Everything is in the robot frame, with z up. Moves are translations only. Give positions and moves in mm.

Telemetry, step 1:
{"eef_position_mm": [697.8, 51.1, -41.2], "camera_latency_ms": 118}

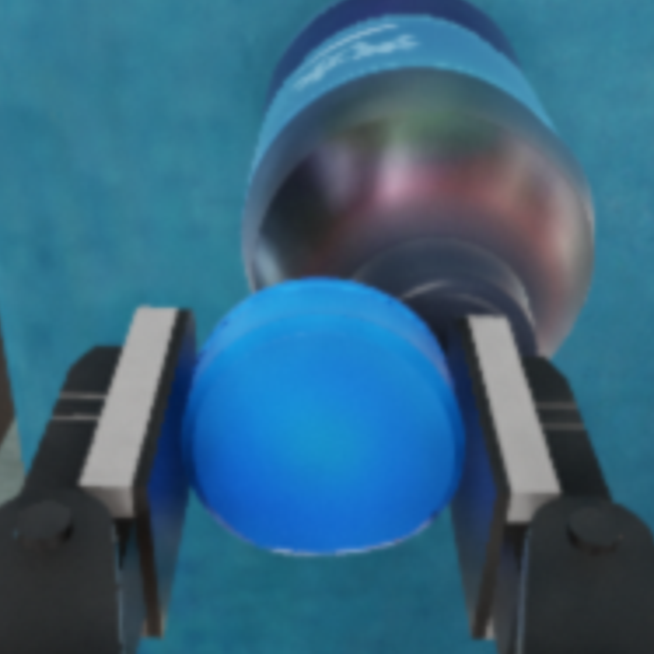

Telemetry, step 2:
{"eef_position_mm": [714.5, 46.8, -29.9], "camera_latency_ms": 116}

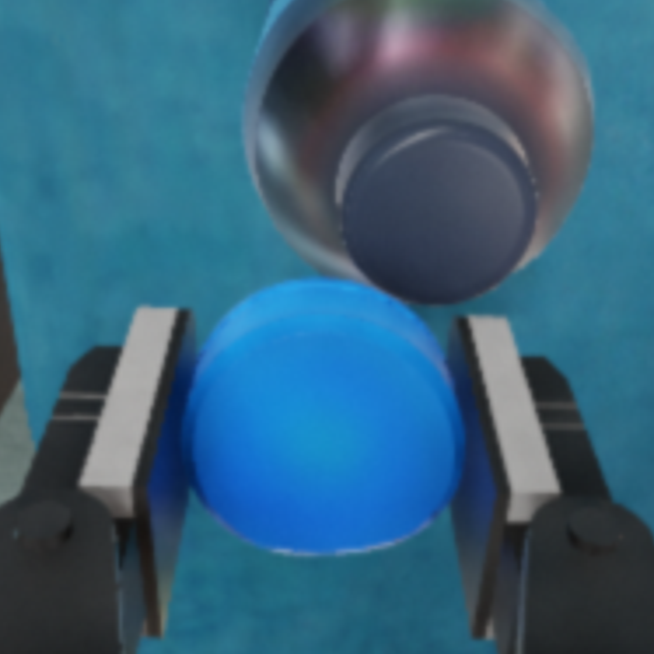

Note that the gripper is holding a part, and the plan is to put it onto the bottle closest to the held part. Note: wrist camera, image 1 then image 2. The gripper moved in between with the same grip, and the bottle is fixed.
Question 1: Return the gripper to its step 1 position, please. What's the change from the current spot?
[-16.7, 4.3, -11.3]
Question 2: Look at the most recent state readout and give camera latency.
116 ms
